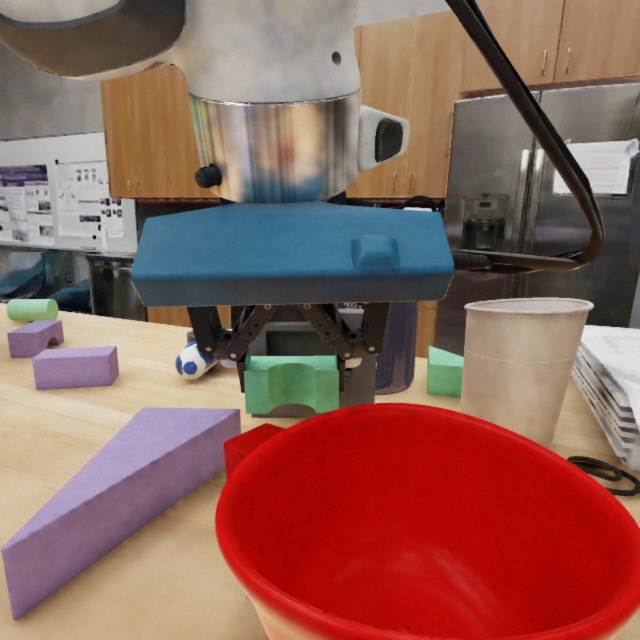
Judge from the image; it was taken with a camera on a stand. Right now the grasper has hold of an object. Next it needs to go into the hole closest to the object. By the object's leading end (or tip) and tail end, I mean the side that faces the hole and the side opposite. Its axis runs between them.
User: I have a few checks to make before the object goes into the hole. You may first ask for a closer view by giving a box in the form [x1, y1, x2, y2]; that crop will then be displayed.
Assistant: [210, 250, 410, 450]
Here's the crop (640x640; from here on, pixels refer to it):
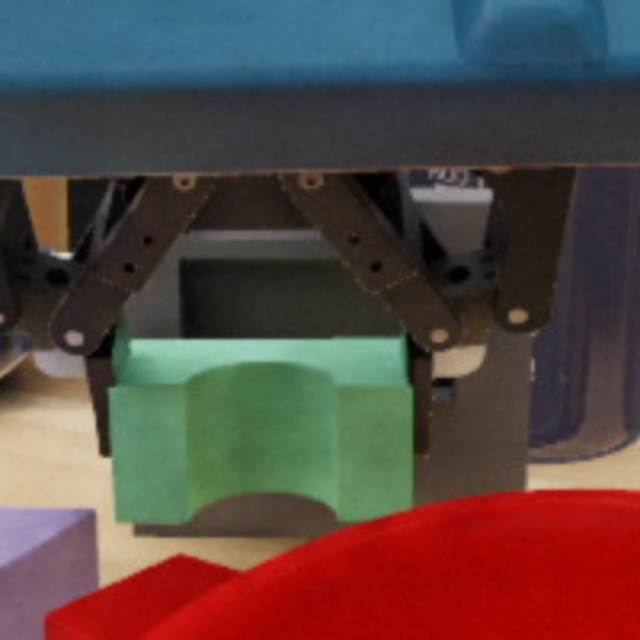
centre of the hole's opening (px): [319, 330]
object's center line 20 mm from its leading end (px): [265, 430]
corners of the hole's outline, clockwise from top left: [178, 257], [459, 260], [455, 401], [181, 398]
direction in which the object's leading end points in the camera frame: [0.00, -0.23, 0.97]
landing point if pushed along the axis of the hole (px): [274, 377]

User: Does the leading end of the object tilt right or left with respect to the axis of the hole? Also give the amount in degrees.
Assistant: 0°

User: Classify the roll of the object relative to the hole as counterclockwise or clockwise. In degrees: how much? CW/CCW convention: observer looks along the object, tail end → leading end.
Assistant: 1° counterclockwise

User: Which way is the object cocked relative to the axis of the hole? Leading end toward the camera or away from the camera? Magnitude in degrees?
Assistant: 1° toward

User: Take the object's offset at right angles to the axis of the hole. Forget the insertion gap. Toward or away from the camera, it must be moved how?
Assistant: Toward the camera

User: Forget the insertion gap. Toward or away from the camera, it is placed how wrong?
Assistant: Too far away from the camera
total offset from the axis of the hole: 19 mm
